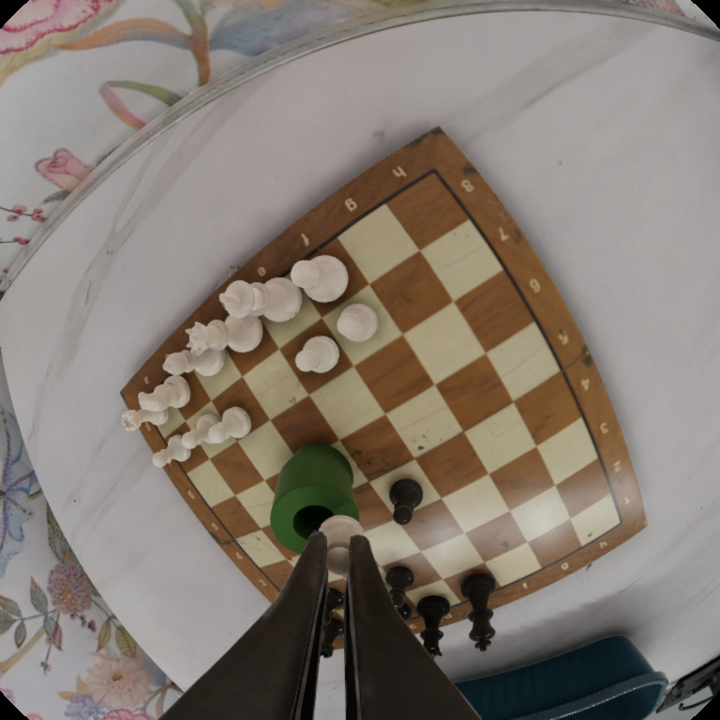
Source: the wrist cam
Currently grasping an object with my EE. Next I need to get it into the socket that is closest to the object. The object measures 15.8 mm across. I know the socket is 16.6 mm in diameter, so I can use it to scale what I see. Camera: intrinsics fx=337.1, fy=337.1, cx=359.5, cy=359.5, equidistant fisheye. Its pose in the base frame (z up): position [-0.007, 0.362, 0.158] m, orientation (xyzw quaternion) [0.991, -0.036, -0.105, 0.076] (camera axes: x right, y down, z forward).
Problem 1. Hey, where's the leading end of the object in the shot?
(341, 535)
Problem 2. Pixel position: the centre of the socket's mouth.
(314, 523)
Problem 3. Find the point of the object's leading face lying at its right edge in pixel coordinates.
(364, 534)
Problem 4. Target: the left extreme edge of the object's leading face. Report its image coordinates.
(318, 536)
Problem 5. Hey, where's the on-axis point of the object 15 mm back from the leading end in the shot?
(339, 554)
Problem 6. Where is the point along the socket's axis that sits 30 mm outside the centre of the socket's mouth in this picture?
(316, 576)
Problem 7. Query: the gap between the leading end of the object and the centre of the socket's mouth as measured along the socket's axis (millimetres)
12.0
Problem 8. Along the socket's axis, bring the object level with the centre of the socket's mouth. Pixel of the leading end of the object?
(338, 517)
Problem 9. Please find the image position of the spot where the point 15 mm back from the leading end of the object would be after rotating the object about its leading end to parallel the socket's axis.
(345, 562)
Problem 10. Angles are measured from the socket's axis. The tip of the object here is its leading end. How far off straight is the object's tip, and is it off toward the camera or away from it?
13°, away from the camera
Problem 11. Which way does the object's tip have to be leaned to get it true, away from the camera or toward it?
Toward
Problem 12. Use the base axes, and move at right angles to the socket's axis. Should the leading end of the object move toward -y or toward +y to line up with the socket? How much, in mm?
1.7 mm -y
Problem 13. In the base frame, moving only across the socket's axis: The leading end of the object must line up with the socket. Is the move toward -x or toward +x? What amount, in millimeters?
8.5 mm -x
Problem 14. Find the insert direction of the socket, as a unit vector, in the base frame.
[-0.33, -0.03, -0.94]
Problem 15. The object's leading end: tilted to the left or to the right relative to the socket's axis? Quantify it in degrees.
5 degrees right
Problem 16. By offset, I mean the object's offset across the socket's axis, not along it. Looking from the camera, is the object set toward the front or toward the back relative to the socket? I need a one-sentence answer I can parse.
It is set toward the front.
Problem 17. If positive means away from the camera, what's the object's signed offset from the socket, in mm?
-2.3 mm
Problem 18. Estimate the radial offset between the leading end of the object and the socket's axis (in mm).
9.2
